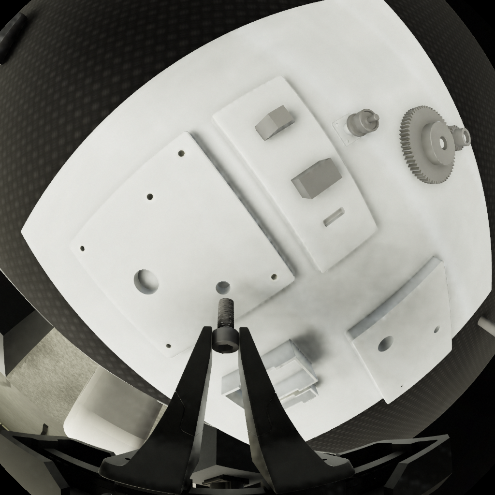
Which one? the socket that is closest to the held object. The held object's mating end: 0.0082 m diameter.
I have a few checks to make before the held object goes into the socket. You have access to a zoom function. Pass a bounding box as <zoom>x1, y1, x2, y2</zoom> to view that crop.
<zoom>170, 270, 270, 370</zoom>
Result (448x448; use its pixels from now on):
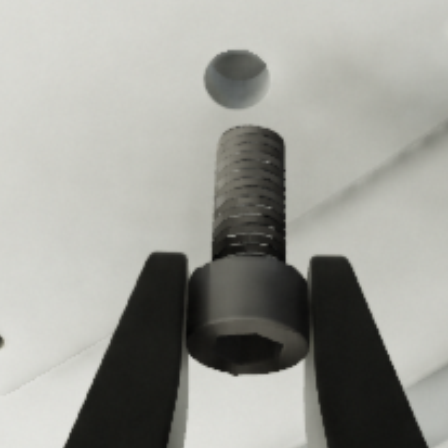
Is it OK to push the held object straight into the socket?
Not yet. Swing the held object's rear end 22 degrees toward the camera, pivoting on its leading end. Move the held object 2.1 mm left. Then slide it straight in.
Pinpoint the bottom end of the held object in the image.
[250, 143]
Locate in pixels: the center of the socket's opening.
[237, 80]
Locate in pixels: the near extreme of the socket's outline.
[239, 50]
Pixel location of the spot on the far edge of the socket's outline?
[236, 109]
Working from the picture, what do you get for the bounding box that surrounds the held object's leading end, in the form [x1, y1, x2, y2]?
[216, 121, 285, 164]
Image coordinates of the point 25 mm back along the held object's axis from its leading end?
[247, 325]
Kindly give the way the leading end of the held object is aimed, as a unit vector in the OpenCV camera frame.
[-0.05, -0.60, 0.80]
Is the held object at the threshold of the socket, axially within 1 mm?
no
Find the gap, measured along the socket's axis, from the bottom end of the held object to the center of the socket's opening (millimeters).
17.4 mm
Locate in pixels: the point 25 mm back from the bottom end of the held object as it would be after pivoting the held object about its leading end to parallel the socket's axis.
[247, 263]
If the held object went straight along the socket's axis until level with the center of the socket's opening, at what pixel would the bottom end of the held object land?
[252, 82]
